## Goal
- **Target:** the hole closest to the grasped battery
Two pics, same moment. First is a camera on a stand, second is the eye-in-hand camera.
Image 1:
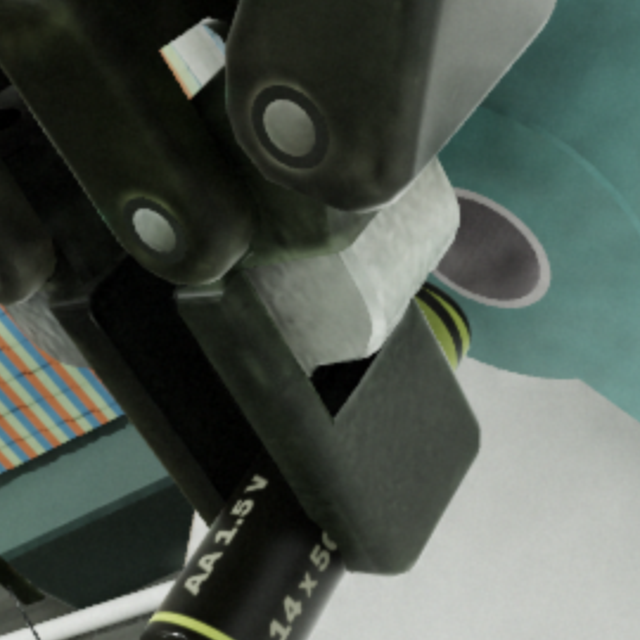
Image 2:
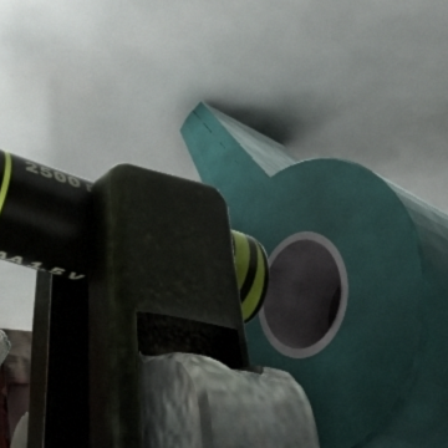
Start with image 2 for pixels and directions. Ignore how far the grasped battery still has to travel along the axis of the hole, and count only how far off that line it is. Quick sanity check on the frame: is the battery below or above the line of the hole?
Below
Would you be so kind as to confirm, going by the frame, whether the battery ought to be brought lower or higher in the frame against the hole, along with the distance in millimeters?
Higher, 1.8 mm
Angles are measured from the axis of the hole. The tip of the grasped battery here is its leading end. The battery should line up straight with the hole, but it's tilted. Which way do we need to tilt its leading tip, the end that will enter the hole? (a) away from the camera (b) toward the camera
a
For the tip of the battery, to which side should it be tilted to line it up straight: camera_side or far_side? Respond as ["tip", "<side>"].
["tip", "far_side"]
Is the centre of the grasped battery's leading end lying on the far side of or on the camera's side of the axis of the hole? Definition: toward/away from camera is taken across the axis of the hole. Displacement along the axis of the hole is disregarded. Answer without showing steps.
Camera's side
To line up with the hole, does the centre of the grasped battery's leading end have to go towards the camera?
No
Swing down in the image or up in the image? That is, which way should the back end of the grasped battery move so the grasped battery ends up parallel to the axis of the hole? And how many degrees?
Up, 4°
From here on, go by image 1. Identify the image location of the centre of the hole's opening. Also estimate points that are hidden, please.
(475, 249)
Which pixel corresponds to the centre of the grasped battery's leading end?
(424, 307)
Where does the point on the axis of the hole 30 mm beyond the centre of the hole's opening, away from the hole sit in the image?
(355, 429)
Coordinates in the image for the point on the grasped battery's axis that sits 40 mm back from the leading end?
(257, 585)
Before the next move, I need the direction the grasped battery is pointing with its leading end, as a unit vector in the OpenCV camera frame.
[0.42, -0.69, 0.59]
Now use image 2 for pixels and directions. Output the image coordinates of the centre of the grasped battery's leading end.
(249, 282)
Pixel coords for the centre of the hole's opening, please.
(300, 291)
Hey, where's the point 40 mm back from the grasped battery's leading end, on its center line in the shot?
(38, 215)
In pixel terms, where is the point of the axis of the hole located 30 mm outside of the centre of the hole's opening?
(170, 237)
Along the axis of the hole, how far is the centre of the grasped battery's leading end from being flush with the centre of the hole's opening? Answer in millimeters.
12.3 mm
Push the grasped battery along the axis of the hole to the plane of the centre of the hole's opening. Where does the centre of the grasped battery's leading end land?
(300, 303)
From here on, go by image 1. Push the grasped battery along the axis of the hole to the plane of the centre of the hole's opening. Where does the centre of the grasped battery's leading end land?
(470, 238)
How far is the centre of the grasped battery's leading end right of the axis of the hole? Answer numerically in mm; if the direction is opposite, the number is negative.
-1.3
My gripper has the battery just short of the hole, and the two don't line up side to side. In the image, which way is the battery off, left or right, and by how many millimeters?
Left, 1.3 mm
